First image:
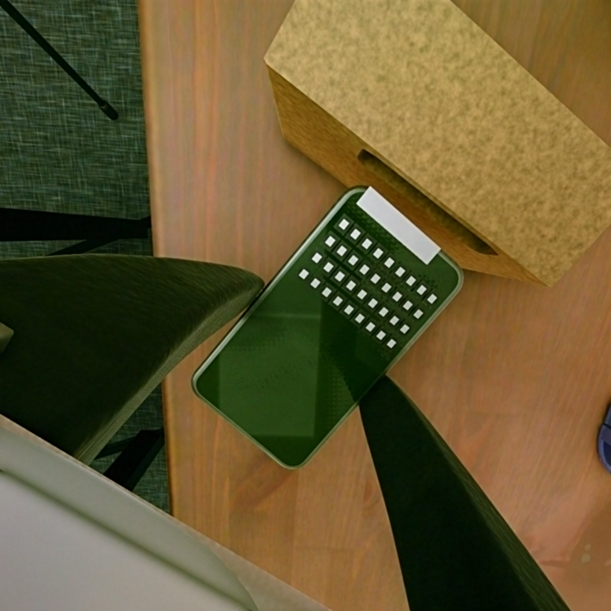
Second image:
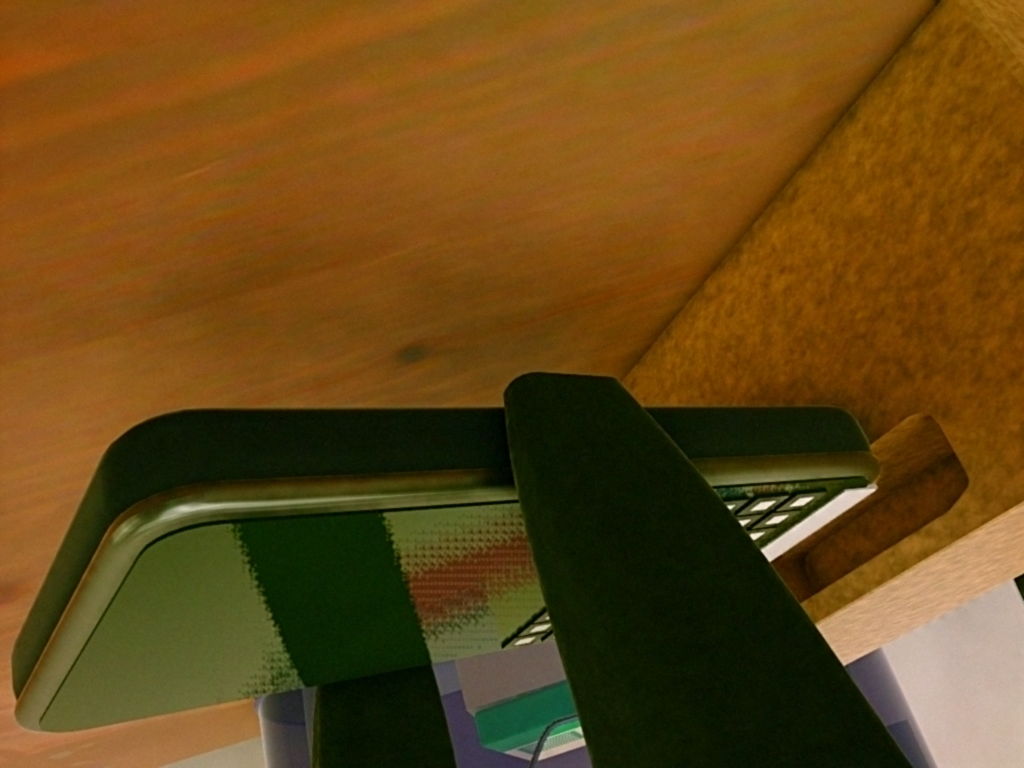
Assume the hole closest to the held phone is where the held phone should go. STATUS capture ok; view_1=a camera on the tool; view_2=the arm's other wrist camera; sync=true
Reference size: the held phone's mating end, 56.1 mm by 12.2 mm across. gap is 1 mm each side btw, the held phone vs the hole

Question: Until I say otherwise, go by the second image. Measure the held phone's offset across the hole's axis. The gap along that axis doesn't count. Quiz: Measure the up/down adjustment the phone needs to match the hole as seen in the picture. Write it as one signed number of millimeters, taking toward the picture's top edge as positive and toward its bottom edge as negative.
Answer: -3 mm
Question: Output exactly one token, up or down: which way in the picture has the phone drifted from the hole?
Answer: up
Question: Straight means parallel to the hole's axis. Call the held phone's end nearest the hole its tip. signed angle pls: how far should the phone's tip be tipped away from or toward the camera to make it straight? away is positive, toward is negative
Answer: -4°
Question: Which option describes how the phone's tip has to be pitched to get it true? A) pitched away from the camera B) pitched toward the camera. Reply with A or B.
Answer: B
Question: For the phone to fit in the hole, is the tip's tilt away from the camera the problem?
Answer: Yes
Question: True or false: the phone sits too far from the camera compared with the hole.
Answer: True
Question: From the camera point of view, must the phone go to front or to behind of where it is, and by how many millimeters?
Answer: To front, 3 mm
